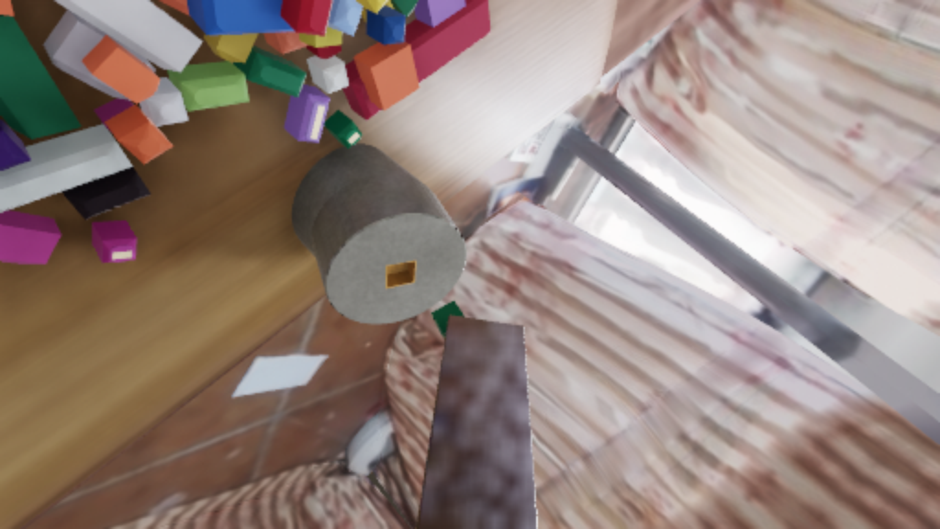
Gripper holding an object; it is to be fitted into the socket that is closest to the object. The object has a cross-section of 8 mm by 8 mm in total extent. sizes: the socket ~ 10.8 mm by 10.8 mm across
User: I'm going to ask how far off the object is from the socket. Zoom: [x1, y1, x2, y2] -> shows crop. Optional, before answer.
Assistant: [320, 170, 520, 370]
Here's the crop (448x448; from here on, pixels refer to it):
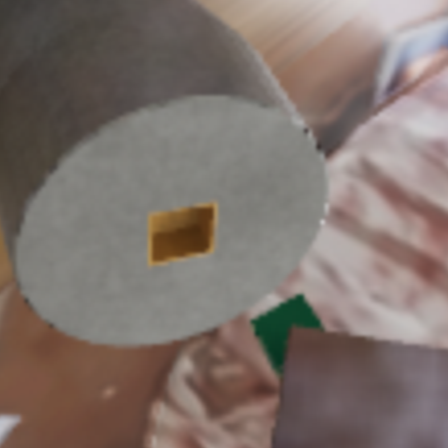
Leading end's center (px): x=282, y=323
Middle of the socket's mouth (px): x=182, y=234
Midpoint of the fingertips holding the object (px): x=359, y=413
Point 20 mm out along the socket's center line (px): x=222, y=320

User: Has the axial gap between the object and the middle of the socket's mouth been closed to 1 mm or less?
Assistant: No
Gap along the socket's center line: 33.4 mm
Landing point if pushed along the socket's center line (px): x=203, y=172

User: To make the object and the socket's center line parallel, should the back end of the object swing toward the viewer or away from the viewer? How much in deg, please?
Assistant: Unclear from this view: somewhere between 8.0° toward and 20.0° away. A closer look or another angle would help.

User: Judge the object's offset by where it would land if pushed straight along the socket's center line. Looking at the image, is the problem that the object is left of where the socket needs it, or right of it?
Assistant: It's right of it.

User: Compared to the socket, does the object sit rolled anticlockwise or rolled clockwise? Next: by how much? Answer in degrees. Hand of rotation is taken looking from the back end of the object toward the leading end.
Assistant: Can't tell exactly from this view: probably between 3.0° anticlockwise and 33.0° anticlockwise. A closer look or another angle would help.

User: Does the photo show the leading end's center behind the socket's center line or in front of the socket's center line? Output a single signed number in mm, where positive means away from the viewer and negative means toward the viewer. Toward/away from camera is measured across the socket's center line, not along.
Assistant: -10.8

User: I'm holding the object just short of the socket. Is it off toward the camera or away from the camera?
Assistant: It's off toward the camera.
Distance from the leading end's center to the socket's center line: 13.2 mm
